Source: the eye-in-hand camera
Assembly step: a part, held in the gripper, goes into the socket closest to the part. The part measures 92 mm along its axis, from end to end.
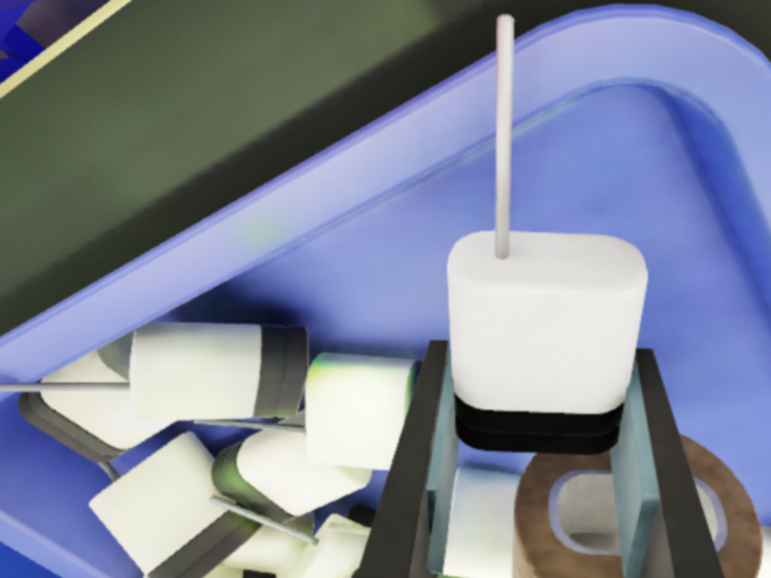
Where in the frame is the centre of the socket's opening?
(636, 511)
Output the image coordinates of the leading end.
(537, 419)
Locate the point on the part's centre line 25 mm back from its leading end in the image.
(542, 340)
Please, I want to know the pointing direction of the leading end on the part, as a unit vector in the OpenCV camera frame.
[-0.04, 0.82, 0.57]
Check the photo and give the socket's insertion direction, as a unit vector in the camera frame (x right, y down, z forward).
[-0.04, 0.82, 0.57]
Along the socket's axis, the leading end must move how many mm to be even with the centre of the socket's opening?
27.6 mm
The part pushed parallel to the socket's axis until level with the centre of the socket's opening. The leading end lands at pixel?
(533, 492)
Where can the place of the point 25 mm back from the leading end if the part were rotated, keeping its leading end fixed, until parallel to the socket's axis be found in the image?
(542, 340)
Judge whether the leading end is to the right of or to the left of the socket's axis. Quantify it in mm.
27.1 mm left
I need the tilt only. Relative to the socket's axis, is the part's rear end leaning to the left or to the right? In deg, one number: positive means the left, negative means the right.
0
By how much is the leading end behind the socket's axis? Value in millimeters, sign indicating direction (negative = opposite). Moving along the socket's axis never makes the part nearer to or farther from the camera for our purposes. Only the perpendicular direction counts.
0.0
